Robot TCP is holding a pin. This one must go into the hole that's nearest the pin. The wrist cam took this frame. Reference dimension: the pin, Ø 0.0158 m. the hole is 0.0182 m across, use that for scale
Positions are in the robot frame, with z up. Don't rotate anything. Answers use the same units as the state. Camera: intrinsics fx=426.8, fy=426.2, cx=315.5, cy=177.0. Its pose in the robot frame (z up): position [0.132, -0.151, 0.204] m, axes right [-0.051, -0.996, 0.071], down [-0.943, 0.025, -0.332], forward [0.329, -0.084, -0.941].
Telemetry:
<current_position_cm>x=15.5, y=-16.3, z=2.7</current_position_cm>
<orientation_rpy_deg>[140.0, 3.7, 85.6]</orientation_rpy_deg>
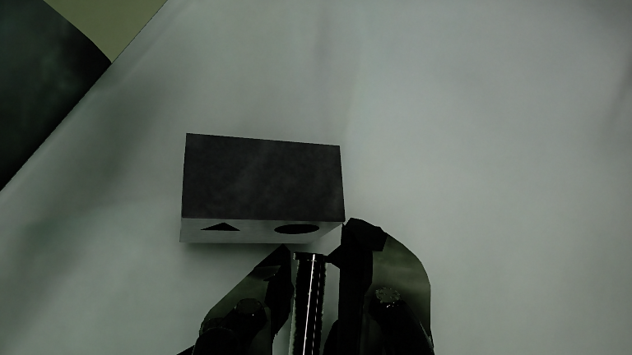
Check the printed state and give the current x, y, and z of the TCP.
x=15.5, y=-16.3, z=2.7
